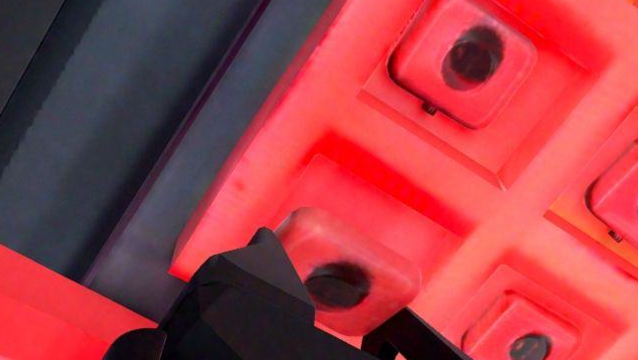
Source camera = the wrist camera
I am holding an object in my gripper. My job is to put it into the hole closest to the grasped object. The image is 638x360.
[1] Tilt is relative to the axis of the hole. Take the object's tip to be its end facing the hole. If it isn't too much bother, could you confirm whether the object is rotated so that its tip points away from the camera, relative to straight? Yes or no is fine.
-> No
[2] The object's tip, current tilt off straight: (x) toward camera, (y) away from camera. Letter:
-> x
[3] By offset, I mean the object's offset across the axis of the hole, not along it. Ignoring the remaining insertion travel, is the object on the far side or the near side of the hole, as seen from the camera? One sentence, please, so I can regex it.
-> It is on the near side.
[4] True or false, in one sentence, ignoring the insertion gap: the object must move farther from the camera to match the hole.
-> True, it must move farther from the camera.
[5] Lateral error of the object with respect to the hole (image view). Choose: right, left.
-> Left
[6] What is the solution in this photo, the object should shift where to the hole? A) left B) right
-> B
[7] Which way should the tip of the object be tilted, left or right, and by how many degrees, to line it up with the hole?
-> Left, 13 degrees
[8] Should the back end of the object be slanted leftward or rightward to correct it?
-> It should be slanted rightward.
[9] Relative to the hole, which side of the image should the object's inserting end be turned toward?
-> Left
